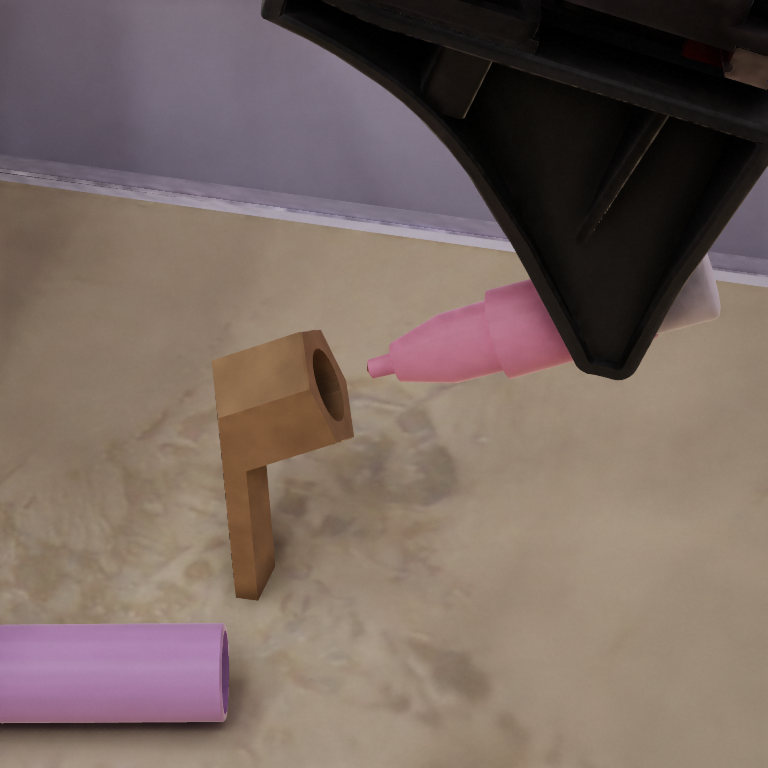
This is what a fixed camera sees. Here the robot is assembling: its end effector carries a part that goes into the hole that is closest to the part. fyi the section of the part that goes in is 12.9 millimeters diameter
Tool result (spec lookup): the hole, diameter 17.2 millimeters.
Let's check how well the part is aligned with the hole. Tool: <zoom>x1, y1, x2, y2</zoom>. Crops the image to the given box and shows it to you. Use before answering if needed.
<zoom>200, 150, 550, 500</zoom>
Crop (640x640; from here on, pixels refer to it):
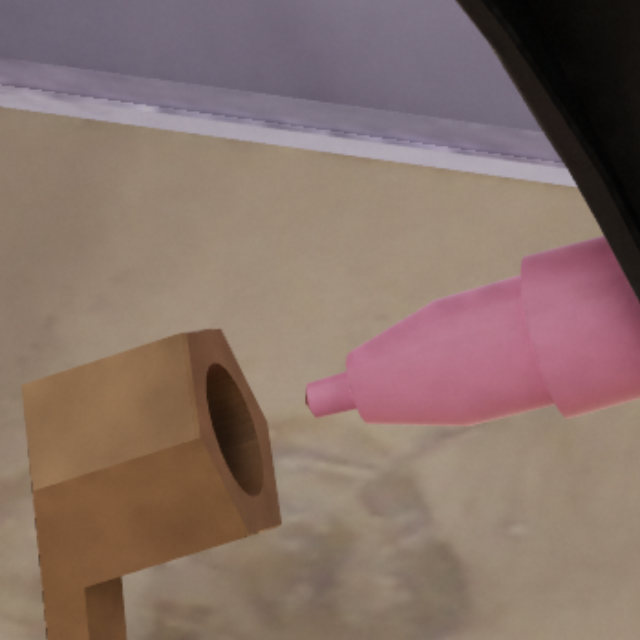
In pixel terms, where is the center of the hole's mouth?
[234, 429]
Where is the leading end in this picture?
[305, 402]
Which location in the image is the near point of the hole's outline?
[215, 436]
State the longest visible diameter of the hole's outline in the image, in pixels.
140 px
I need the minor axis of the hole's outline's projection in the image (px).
40 px
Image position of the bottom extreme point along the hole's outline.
[256, 496]
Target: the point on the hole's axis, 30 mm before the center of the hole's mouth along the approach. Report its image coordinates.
[461, 357]
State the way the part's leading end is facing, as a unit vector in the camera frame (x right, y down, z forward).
[-0.94, 0.25, 0.24]
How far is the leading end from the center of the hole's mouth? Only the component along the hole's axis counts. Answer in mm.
10.8 mm
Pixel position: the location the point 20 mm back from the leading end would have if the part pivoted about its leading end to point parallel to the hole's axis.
[458, 353]
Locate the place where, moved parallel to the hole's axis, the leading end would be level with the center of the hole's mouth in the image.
[223, 428]
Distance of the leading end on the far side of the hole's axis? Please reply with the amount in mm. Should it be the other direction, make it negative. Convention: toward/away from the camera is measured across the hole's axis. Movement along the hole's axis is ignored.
-4.5
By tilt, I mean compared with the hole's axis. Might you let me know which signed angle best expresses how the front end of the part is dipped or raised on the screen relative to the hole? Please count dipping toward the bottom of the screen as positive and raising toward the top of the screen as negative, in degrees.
-3°
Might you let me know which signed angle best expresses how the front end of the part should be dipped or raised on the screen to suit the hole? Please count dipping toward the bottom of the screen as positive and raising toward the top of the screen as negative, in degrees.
+3°
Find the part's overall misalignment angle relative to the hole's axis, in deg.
3 degrees
